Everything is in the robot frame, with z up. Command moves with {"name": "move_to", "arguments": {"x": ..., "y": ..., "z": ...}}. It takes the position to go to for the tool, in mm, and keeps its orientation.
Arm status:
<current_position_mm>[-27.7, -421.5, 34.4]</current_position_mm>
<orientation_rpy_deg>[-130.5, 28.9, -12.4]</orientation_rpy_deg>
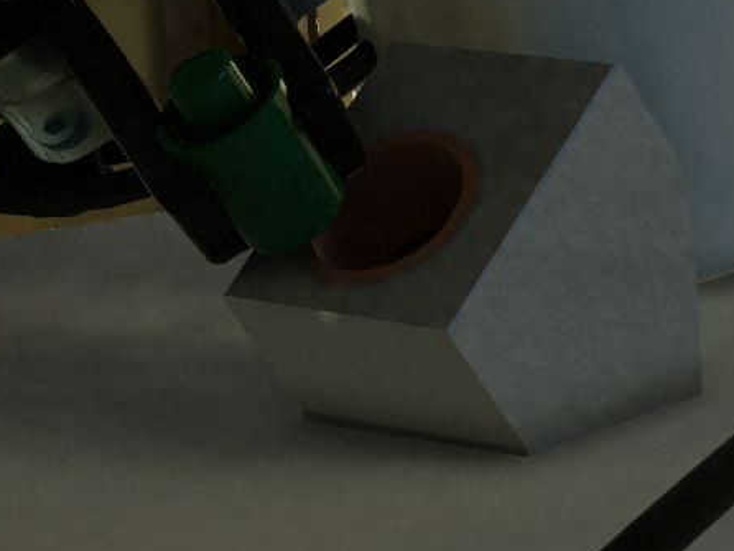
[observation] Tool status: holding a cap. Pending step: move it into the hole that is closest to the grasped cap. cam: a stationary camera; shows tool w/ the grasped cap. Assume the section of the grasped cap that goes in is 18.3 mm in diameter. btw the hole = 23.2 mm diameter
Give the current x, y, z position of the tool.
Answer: [-27.7, -421.5, 34.4]
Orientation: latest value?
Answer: [-130.5, 28.9, -12.4]
